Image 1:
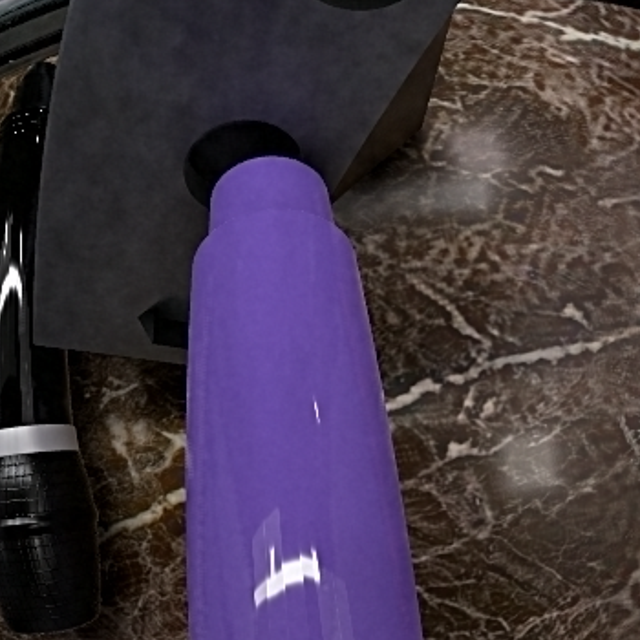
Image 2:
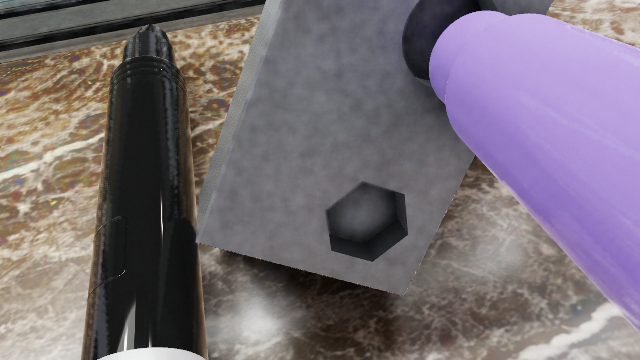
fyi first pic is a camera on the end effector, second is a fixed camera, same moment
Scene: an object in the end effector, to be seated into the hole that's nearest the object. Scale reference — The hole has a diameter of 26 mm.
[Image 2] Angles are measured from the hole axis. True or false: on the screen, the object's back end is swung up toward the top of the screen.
False

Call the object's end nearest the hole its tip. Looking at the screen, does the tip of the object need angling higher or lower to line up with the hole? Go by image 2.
Lower

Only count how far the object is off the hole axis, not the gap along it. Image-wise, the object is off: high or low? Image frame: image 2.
Low

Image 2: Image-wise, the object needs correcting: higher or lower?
Higher

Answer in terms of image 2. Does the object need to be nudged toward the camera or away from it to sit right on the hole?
Toward it

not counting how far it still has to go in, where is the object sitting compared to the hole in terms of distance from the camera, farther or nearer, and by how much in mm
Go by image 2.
farther, 7 mm
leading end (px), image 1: (269,199)
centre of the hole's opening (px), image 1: (244,171)
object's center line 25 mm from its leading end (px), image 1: (275,284)
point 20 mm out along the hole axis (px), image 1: (245,228)
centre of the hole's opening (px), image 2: (452,38)
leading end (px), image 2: (476,61)
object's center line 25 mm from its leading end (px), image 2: (523,93)
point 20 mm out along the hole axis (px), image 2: (486,53)
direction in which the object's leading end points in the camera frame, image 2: [-0.15, -0.45, 0.88]
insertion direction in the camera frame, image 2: [-0.16, -0.39, 0.91]
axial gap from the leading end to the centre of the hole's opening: 4 mm
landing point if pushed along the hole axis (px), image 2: (469,58)
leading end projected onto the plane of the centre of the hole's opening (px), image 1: (268,189)

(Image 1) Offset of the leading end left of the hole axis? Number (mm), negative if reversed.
-5

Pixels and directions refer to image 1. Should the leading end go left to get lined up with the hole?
yes

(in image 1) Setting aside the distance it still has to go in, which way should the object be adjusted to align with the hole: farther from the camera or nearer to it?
Nearer
